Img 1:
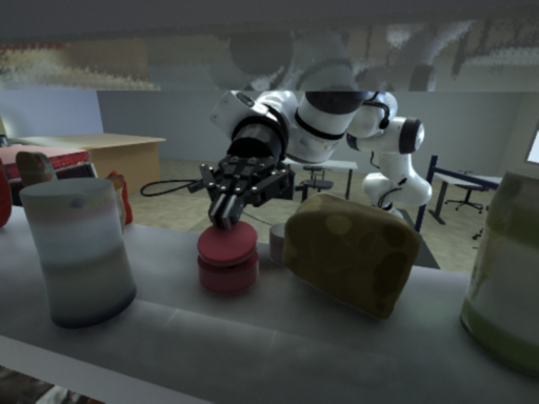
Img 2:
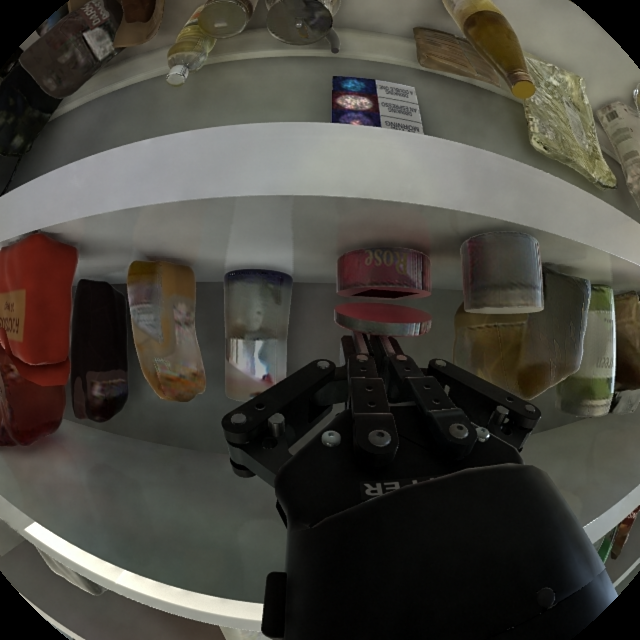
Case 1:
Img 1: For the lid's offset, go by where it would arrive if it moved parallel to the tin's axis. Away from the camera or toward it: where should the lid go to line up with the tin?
Toward it
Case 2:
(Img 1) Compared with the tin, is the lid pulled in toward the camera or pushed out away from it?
Pushed out
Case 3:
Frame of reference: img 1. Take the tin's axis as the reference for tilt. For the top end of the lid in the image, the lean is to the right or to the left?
left
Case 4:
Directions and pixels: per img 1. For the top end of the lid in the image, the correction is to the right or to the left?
right
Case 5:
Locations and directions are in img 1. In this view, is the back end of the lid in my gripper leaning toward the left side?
Yes
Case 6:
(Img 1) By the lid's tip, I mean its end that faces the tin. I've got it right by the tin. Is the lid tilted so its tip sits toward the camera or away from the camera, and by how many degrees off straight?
Tip away from the camera, 14°
